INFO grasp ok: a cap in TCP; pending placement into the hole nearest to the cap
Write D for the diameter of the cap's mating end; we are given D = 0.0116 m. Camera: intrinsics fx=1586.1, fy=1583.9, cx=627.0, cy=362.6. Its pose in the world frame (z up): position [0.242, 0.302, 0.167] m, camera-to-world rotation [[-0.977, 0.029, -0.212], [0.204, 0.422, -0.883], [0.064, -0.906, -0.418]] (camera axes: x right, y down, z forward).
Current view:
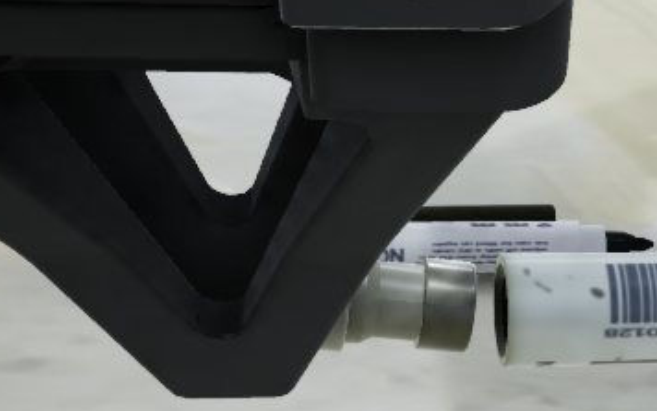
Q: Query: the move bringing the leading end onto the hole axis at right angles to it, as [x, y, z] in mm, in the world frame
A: [0.0, -0.2, -0.5]
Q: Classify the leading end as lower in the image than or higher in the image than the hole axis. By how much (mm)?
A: 0 mm
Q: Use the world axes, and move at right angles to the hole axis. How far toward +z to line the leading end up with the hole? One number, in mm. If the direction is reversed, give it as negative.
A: 0
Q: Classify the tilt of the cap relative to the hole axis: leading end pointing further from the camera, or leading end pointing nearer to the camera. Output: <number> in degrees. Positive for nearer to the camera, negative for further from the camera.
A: -1
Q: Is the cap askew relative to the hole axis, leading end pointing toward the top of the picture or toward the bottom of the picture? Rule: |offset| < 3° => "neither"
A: Down
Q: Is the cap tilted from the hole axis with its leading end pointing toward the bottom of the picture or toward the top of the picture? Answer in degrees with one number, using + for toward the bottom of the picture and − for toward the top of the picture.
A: 7
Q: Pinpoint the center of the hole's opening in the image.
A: (500, 310)
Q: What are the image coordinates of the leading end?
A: (469, 308)
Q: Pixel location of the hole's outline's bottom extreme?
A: (501, 358)
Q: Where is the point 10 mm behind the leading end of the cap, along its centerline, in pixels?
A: (389, 300)
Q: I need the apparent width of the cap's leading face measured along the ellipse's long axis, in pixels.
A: 91
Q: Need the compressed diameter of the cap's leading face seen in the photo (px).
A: 13
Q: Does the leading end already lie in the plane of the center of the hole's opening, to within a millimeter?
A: No
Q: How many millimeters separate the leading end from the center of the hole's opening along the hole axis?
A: 4 mm
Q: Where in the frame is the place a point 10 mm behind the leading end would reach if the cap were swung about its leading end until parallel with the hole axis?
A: (389, 309)
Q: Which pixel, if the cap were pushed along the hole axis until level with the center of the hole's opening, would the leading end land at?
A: (501, 307)
